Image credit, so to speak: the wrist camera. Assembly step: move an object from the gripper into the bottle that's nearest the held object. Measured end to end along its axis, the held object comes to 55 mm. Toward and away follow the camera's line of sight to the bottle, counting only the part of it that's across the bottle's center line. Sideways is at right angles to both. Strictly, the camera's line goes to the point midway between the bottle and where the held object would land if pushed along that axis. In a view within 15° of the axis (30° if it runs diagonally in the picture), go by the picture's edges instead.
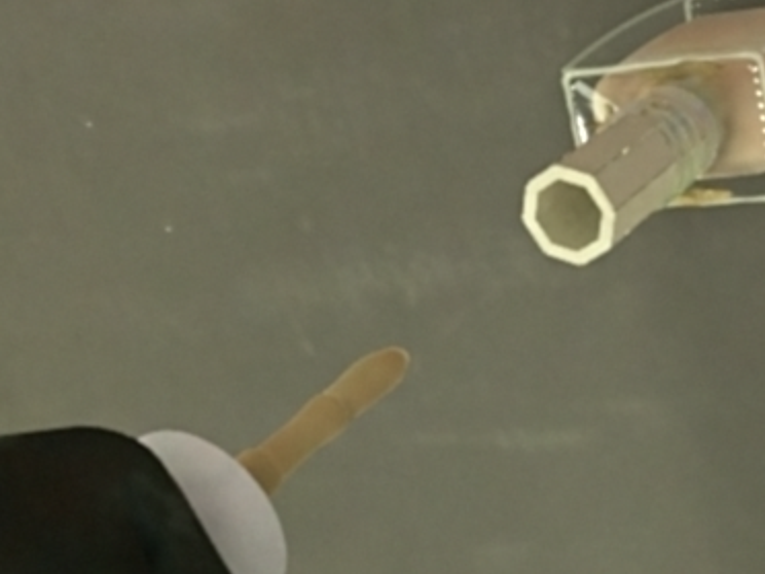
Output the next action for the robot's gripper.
Shift the object 4.5 mm away from the viewer. Then slide it straight in.
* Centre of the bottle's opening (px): (568, 215)
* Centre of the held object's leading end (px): (397, 356)
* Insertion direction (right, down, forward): [0.51, -0.44, 0.73]
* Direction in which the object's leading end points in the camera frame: [0.50, -0.46, 0.74]
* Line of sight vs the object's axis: 43°
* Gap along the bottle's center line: 38.9 mm
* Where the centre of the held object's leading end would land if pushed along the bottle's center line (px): (598, 195)
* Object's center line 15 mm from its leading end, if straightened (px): (294, 438)
